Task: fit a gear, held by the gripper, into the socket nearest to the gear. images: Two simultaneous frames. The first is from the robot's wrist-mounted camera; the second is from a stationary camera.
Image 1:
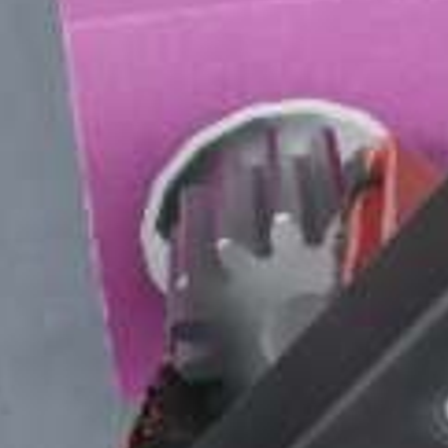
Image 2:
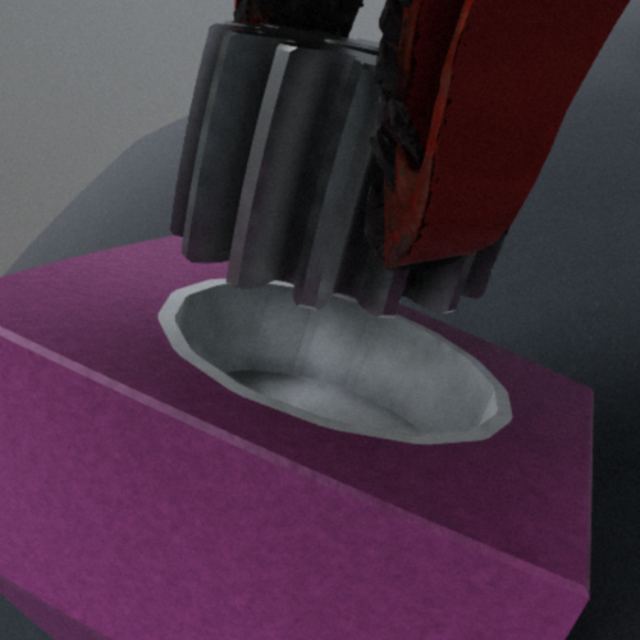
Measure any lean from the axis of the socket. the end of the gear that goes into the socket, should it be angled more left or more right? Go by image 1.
left

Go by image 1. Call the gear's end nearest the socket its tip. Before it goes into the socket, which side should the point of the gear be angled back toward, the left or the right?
It should be angled back toward the left.

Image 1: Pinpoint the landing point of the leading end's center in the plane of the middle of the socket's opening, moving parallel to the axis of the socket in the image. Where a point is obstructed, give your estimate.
x=281, y=196

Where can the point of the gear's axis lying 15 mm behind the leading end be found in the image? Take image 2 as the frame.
x=362, y=133

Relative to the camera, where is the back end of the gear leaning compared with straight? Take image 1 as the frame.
Toward the camera

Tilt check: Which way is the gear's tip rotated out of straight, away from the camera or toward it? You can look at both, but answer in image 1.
The tip is rotated 5° away from the camera.

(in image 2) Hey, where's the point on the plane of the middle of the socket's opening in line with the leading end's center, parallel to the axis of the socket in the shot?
x=302, y=329

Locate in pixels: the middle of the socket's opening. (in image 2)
x=341, y=345

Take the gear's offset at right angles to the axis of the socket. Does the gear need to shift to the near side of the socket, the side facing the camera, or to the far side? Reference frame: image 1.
far

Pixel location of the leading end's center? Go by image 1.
x=299, y=237

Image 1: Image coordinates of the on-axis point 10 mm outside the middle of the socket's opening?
x=296, y=257

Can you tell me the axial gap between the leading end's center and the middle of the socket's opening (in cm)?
1.25 cm

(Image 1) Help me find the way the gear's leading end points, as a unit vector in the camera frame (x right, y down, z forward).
[-0.07, -0.58, 0.81]

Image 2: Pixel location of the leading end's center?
x=331, y=243

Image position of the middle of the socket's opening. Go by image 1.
x=282, y=223

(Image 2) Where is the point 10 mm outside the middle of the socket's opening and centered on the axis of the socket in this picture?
x=366, y=276

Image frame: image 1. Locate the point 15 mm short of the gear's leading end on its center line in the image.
x=307, y=292
